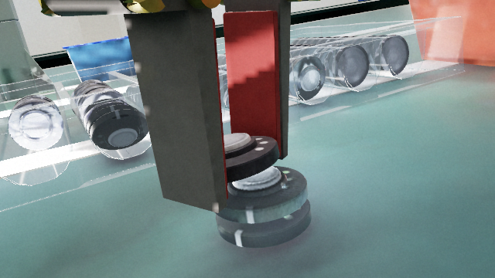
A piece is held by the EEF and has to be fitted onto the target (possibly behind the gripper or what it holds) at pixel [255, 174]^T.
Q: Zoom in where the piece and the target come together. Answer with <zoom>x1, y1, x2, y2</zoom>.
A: <zoom>180, 90, 340, 250</zoom>
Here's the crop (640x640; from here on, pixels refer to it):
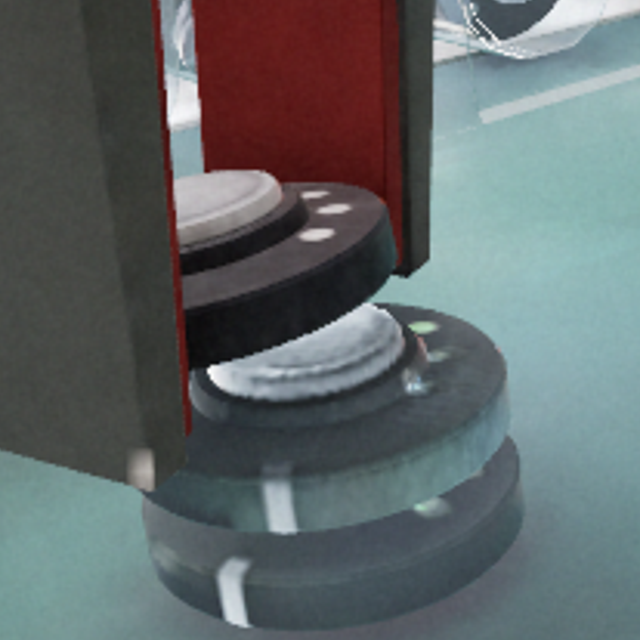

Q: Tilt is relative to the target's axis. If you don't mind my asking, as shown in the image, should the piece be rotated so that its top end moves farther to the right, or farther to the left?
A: Its top end should move 4° farther to the right.

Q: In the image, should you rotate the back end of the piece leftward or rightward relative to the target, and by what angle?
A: Rightward, 4°

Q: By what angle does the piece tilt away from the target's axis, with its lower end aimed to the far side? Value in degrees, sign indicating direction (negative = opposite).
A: -4

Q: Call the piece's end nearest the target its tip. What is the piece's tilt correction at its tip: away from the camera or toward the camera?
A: The tip needs 4° away from the camera.

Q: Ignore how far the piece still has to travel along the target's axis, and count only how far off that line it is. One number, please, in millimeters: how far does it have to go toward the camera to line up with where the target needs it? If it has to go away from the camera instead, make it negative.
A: +2 mm

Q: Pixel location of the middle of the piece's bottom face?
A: (206, 298)

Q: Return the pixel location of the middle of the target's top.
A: (302, 335)

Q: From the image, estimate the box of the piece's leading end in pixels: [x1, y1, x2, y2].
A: [14, 229, 398, 383]

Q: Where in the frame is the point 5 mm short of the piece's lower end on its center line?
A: (193, 248)

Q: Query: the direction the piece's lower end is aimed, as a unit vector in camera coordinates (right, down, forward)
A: [0.22, 0.94, 0.25]

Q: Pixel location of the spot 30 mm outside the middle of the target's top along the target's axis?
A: (252, 16)

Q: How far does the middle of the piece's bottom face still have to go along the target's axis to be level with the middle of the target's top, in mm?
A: 4 mm

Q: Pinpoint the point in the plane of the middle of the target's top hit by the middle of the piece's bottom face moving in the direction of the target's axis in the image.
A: (213, 339)
